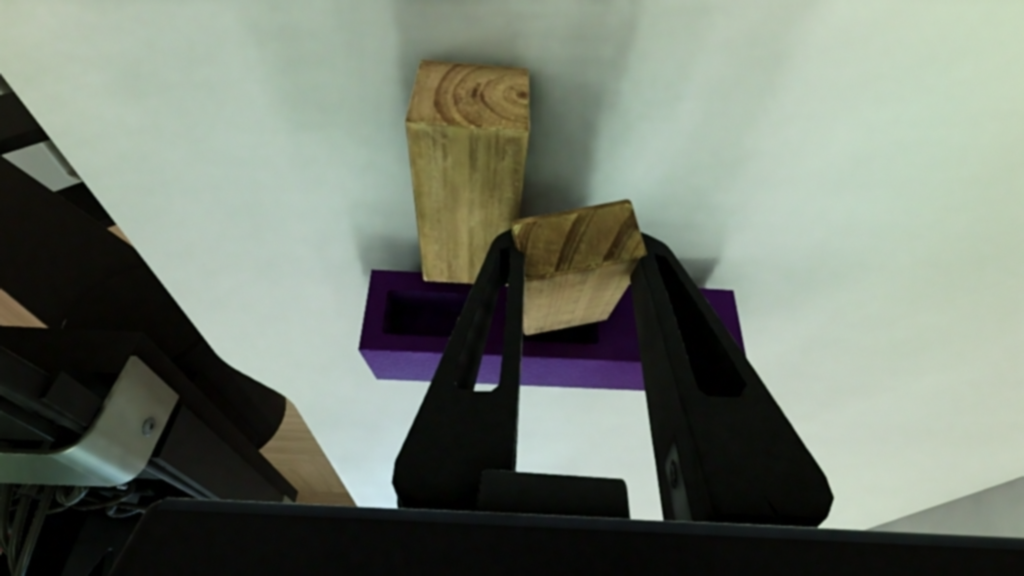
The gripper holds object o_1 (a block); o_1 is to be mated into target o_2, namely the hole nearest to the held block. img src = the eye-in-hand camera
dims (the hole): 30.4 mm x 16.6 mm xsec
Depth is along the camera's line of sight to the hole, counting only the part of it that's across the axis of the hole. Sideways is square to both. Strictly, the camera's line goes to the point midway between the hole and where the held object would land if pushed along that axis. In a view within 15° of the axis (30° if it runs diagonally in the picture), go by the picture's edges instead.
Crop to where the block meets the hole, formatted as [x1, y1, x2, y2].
[410, 170, 660, 420]
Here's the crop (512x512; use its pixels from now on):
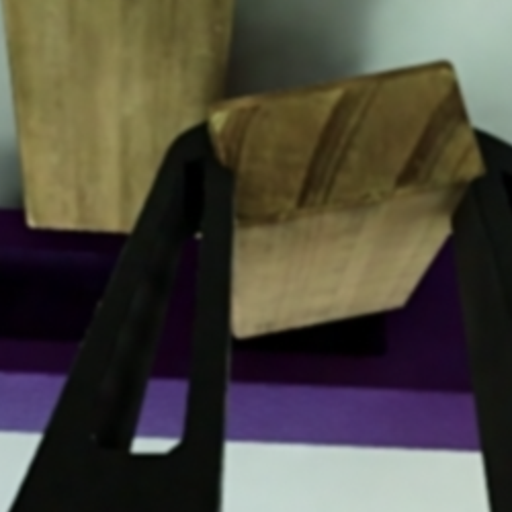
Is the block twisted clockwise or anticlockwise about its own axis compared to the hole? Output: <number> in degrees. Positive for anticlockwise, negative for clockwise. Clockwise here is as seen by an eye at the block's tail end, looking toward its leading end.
12
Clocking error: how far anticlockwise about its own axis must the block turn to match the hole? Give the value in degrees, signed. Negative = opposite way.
-12
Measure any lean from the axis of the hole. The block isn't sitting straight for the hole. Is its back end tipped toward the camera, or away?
Toward
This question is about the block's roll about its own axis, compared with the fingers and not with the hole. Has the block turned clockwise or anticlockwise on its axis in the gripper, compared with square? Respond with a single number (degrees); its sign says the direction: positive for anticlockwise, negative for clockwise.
13
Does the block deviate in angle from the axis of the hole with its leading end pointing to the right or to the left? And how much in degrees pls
2° right
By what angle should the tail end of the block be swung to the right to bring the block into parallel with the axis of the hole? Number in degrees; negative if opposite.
2
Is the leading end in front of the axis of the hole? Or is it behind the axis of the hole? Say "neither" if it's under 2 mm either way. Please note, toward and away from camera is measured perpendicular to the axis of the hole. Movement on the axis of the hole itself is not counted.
Behind
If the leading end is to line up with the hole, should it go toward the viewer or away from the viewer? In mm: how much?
3 mm toward
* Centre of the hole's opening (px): (298, 307)
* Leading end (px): (309, 279)
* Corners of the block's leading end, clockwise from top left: (215, 252), (382, 220), (405, 307), (233, 341)
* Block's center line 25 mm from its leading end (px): (321, 233)
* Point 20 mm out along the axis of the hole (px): (319, 259)
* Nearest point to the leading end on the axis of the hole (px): (303, 295)
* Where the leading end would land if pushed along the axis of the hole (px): (304, 292)
